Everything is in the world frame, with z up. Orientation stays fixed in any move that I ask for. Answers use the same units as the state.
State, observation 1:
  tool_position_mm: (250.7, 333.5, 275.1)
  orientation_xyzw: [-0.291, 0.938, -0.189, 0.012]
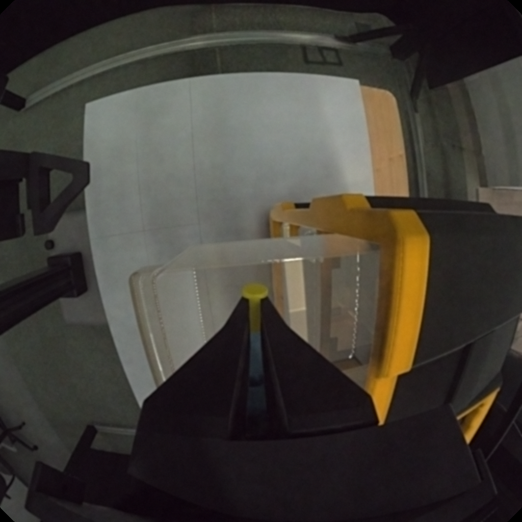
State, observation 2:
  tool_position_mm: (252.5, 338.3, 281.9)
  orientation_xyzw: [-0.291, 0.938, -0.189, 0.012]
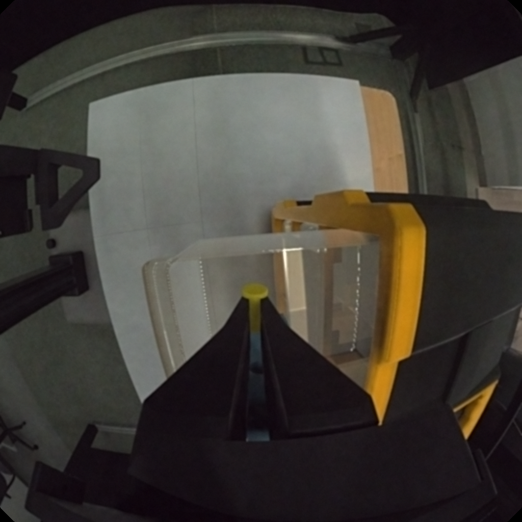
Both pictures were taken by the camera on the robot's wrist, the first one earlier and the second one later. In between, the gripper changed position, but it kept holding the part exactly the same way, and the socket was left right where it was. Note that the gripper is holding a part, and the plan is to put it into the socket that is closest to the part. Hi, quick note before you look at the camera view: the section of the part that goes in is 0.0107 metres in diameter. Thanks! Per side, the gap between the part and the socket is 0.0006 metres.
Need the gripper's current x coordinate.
252.5 mm

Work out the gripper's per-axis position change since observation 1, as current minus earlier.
(1.8, 4.8, 6.8)

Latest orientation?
[-0.291, 0.938, -0.189, 0.012]
